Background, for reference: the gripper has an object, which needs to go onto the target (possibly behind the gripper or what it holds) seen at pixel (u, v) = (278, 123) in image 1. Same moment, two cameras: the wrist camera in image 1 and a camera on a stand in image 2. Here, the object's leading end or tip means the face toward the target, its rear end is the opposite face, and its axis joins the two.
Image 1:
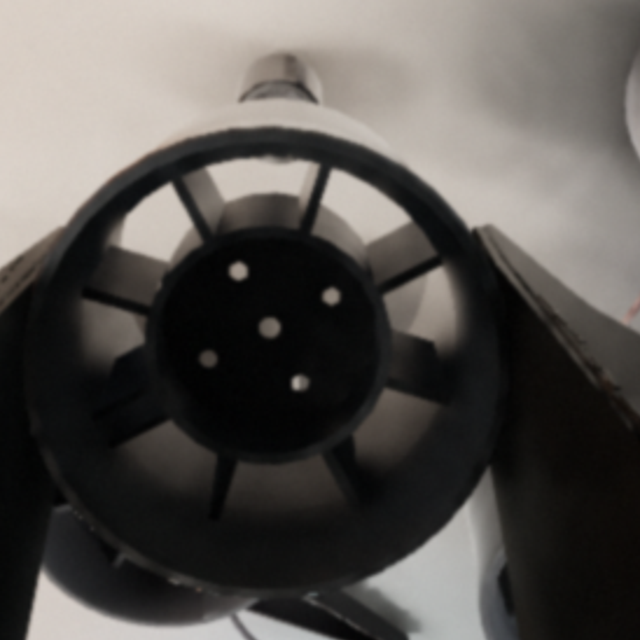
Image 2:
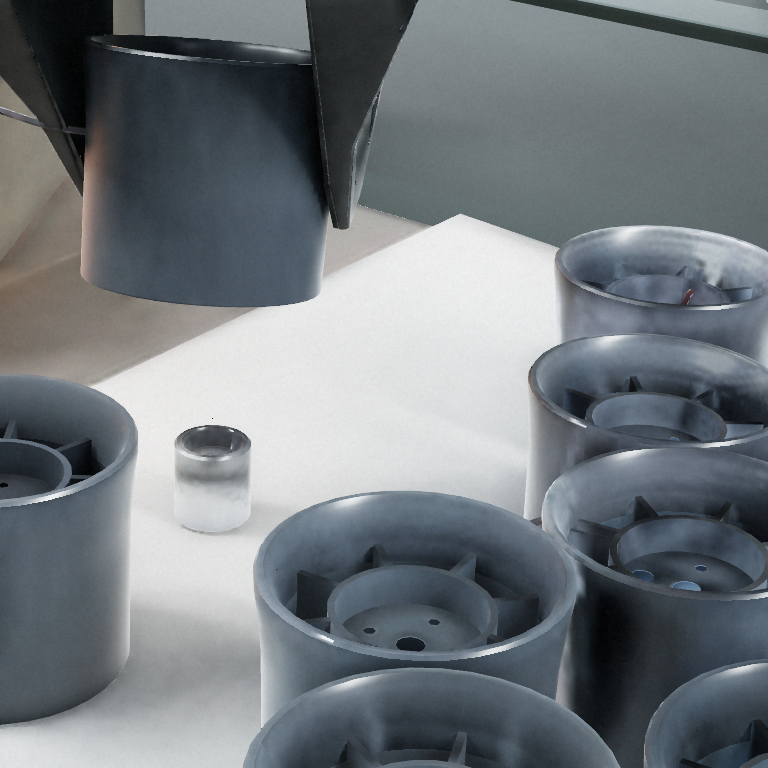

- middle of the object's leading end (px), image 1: [274, 259]
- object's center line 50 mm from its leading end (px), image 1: [266, 372]
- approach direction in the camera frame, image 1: [-0.01, -0.35, 0.94]
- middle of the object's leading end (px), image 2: [201, 281]
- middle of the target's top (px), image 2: [213, 441]
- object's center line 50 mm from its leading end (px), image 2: [217, 49]
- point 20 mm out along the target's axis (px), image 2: [213, 362]
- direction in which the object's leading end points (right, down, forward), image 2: [-0.09, 0.97, 0.24]
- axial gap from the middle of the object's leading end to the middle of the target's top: 43 mm
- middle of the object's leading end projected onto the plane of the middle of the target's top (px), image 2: [200, 456]
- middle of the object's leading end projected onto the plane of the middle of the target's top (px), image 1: [277, 161]

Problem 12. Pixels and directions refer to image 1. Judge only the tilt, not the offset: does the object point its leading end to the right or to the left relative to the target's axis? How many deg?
right, 1°

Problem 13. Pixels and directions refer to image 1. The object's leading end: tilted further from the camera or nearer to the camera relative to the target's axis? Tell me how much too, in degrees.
further, 12°

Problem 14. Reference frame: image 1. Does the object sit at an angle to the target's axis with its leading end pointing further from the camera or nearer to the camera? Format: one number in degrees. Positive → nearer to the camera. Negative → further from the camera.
-12

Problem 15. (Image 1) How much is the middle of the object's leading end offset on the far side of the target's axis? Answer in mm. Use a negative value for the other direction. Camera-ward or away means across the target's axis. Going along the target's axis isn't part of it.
8

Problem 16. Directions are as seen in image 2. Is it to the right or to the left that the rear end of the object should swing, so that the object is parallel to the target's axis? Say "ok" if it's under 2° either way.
left

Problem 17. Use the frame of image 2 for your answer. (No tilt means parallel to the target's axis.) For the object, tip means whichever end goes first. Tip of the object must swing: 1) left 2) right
2

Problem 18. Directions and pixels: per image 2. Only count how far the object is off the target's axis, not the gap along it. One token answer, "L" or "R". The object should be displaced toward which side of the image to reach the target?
R

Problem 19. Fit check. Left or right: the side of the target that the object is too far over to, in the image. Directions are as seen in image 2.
Left
